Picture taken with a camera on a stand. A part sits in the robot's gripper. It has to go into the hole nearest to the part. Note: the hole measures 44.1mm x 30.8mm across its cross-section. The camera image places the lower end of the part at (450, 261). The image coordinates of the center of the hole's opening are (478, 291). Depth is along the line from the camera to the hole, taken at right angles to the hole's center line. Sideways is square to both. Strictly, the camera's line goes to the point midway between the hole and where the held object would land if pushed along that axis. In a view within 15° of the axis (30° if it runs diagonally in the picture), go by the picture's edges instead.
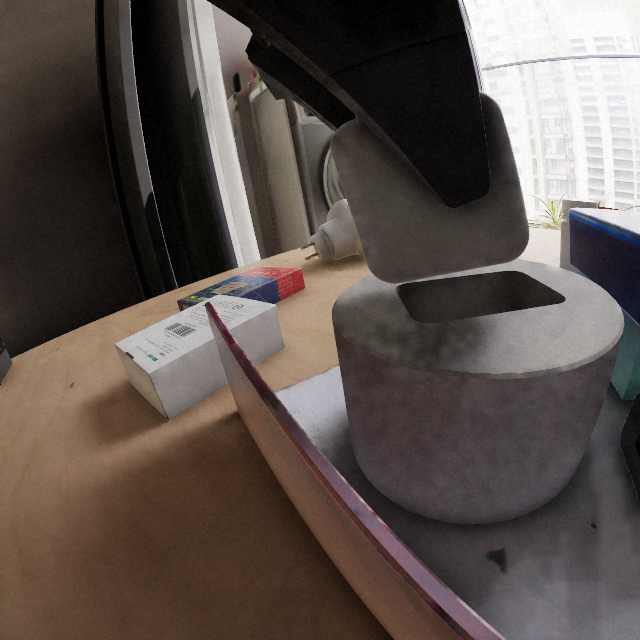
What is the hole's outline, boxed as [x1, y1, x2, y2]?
[392, 269, 572, 325]

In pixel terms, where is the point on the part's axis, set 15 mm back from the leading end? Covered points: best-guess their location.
(438, 208)

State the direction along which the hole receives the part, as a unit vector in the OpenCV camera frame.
[0.16, 0.91, 0.38]

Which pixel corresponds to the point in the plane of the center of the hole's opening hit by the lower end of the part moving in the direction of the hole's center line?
(451, 291)

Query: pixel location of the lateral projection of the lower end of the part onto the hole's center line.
(478, 262)

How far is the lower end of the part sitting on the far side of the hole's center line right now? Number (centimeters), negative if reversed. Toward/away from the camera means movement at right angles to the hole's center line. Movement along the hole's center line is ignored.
0.03

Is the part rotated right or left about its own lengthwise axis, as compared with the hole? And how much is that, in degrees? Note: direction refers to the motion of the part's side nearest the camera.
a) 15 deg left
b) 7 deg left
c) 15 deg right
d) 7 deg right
a

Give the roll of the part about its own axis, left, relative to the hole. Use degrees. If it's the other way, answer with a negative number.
15

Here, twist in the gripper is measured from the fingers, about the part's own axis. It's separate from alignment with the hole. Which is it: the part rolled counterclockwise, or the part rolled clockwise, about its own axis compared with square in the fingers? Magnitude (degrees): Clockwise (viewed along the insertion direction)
clockwise, 15 deg

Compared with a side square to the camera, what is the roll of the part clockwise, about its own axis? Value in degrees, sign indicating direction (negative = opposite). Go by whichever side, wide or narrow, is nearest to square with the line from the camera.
-1

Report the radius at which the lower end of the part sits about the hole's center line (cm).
0.77 cm
